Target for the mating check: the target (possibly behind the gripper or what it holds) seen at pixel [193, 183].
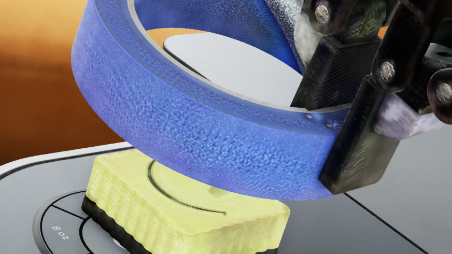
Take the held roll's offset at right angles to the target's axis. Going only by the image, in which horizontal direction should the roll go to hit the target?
Leftward

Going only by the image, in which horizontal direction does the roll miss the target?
Rightward

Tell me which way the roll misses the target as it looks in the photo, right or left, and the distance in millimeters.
Right, 2.0 millimeters

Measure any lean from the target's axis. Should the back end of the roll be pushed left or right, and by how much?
Left, 5°

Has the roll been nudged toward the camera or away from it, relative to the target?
Toward it

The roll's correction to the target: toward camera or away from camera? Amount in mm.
Away from camera, 5.1 mm.

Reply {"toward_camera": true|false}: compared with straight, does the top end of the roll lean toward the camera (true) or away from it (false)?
{"toward_camera": true}

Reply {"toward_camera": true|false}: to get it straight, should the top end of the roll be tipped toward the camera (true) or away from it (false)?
{"toward_camera": false}

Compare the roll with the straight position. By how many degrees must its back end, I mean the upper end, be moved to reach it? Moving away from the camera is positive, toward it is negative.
+7°
